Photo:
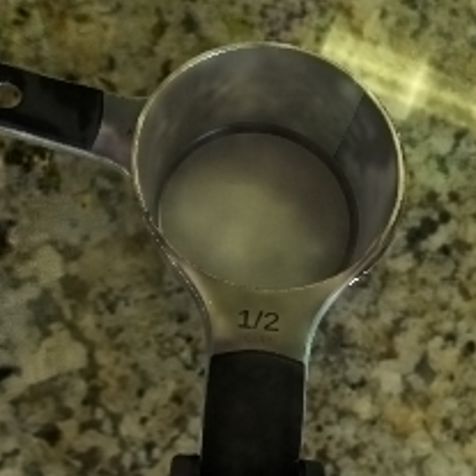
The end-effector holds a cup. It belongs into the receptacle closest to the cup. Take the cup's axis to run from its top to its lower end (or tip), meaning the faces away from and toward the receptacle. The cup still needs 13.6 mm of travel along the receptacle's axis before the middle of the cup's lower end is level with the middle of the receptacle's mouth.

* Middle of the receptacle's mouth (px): (282, 173)
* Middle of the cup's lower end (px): (256, 220)
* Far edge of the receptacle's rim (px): (317, 60)
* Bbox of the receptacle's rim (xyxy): [156, 54, 404, 295]
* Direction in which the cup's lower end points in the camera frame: [-0.10, 0.19, 0.98]
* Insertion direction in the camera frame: [-0.09, 0.08, 0.99]
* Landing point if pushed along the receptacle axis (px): (252, 233)
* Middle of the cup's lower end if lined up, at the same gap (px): (288, 156)
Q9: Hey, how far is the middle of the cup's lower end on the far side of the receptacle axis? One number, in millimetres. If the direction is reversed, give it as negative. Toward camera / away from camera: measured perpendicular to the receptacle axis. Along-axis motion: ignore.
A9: -22.8
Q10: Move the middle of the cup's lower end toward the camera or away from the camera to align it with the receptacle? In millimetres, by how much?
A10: Away, 22.8 mm
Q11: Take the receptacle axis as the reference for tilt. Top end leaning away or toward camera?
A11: away
